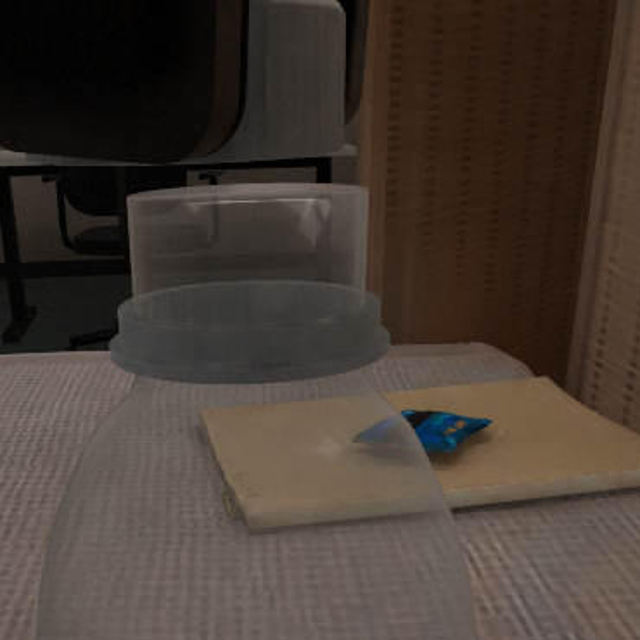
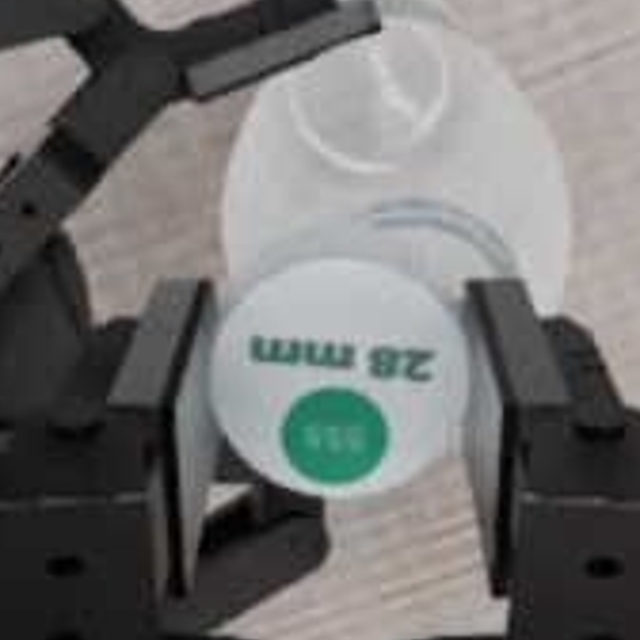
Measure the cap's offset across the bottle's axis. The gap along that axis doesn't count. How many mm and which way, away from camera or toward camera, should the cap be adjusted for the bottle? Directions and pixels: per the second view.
3 mm away from the camera.
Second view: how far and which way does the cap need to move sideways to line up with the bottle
10 mm right
